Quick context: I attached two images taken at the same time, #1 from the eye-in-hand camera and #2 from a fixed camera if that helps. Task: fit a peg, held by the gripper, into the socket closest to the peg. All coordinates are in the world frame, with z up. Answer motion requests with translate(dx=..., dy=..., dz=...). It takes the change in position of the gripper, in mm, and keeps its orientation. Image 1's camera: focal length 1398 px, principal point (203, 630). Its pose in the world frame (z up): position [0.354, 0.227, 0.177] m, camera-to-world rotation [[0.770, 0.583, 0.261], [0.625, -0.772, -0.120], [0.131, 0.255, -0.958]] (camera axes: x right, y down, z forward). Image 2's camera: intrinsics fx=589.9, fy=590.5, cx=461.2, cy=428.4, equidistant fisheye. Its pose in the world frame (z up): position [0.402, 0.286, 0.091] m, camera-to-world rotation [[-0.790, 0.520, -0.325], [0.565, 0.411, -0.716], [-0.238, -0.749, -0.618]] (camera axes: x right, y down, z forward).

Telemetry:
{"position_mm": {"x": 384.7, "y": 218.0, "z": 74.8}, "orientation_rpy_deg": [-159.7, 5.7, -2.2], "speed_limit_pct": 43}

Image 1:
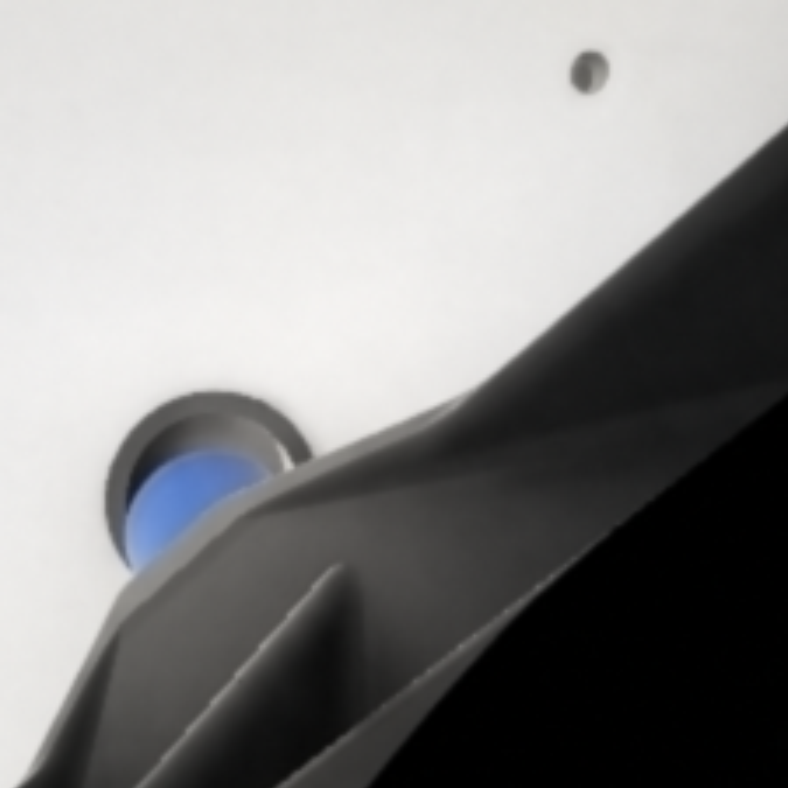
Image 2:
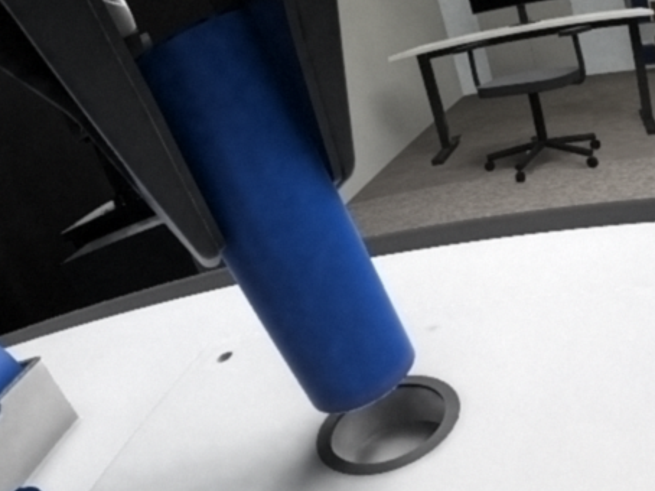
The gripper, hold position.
translate(dx=0.0, dy=0.0, dz=0.0)
